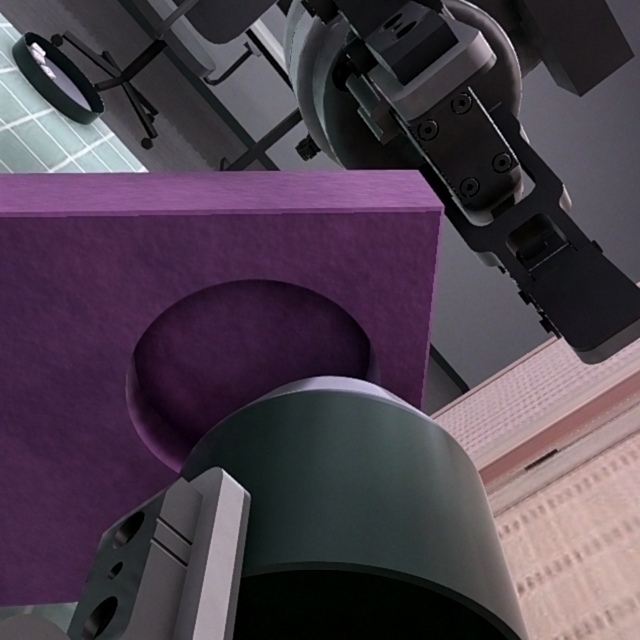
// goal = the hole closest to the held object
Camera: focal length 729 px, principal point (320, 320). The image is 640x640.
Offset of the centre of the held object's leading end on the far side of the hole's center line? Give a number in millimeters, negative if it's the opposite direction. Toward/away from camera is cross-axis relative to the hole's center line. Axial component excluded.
9.1
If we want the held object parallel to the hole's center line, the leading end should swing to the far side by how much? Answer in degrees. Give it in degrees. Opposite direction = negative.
1
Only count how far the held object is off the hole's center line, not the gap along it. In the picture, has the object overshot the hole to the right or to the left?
It has overshot to the right.
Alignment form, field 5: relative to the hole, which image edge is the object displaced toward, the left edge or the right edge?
Right edge
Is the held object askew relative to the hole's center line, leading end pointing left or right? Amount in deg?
right, 7°
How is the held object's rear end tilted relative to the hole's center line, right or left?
left
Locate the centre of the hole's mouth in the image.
(255, 394)
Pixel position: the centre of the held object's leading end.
(331, 455)
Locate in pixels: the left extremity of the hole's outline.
(127, 408)
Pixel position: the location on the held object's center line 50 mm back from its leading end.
(326, 622)
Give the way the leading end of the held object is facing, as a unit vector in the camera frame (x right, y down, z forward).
[0.03, -0.50, 0.87]
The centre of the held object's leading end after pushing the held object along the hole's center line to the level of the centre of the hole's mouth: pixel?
(323, 413)
